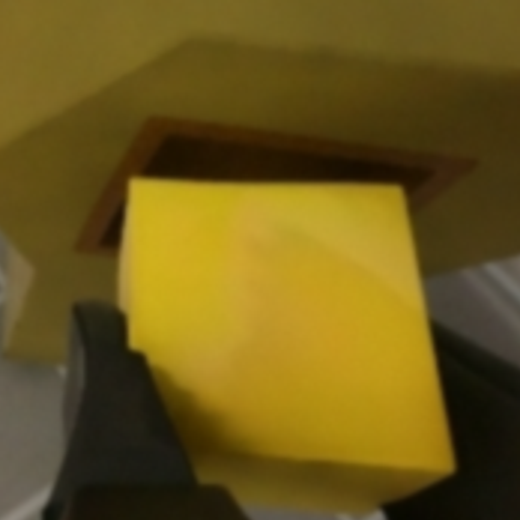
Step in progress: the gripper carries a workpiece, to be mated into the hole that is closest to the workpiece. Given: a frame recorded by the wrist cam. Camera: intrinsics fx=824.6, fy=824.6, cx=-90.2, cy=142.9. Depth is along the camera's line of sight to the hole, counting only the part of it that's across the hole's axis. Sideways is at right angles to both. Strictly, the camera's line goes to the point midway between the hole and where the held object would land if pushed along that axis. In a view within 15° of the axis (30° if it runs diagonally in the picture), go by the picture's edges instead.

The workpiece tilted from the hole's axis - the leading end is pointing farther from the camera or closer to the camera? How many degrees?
0.7° farther
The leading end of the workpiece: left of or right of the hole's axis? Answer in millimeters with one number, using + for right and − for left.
-1.4
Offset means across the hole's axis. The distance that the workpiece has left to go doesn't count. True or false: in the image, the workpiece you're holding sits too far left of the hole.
True
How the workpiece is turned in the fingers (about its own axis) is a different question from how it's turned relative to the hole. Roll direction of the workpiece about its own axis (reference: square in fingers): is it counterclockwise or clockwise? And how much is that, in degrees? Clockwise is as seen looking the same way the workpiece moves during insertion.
9.9° counterclockwise
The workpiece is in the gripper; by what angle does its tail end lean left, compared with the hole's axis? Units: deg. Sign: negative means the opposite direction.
-0.2
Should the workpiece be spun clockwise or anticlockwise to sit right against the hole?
clockwise
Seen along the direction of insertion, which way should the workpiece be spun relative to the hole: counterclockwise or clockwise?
It should be spun clockwise.
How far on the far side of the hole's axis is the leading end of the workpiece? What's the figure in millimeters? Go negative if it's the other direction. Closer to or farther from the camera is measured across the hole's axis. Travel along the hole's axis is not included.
-8.5
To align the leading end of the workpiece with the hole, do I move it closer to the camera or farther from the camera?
Farther
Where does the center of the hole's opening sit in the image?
(248, 212)
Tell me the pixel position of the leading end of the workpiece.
(240, 235)
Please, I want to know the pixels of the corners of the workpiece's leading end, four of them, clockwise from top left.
(129, 175), (410, 180), (332, 284), (115, 275)
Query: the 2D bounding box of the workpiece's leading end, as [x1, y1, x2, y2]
[115, 175, 410, 284]
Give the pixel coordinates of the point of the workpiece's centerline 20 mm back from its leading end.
(254, 368)
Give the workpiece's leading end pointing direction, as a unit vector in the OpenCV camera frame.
[0.11, -0.86, 0.51]
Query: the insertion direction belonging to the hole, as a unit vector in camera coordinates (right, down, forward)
[0.11, -0.86, 0.50]
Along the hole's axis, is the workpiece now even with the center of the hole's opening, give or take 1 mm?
No
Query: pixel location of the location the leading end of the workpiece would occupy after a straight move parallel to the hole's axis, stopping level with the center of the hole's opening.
(236, 189)
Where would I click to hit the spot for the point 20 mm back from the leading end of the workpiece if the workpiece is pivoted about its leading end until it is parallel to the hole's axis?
(254, 369)
